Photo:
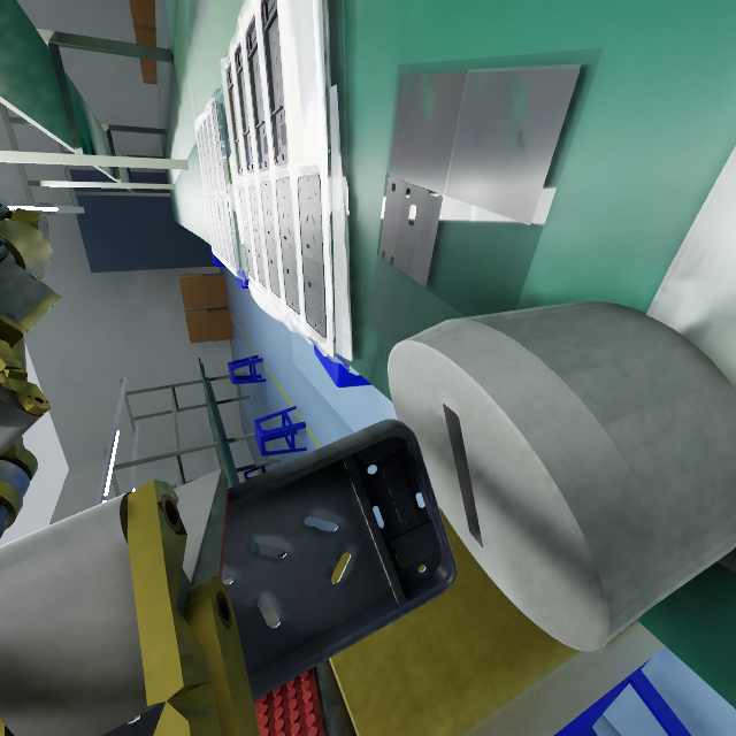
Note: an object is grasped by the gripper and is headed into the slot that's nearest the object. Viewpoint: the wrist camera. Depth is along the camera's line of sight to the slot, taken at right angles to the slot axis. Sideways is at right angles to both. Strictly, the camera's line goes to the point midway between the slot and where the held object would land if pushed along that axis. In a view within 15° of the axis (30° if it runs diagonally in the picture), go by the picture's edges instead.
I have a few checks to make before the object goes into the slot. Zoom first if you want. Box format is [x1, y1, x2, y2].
[190, 290, 580, 680]
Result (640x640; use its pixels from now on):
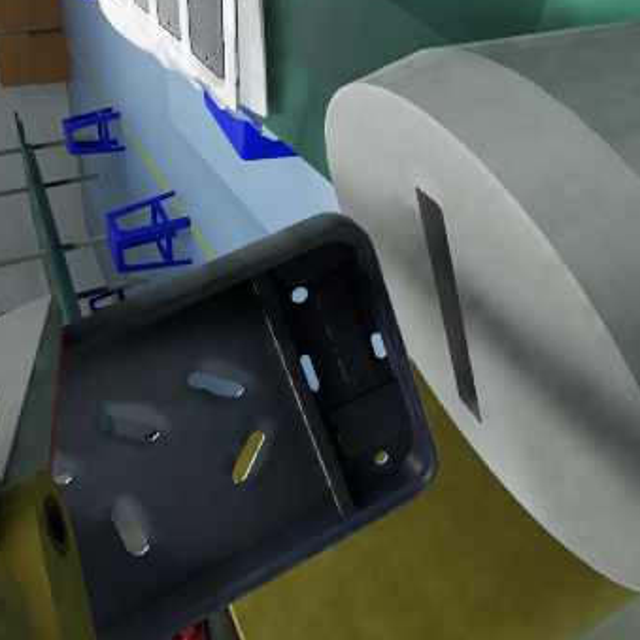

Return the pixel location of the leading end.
(401,345)

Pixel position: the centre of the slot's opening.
(451,317)

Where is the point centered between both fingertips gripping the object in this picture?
(87,472)

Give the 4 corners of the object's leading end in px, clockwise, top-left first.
(354,213), (369,225), (445,468), (428,446)

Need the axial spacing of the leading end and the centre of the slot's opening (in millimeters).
14 mm

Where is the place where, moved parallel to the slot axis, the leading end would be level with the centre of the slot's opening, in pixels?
(452,314)

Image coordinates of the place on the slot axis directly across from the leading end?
(401,348)

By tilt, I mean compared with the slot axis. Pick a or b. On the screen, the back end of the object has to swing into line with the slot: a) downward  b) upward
a

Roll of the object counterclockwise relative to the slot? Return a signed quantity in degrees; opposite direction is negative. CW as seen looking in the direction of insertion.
15

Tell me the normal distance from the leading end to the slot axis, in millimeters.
2 mm
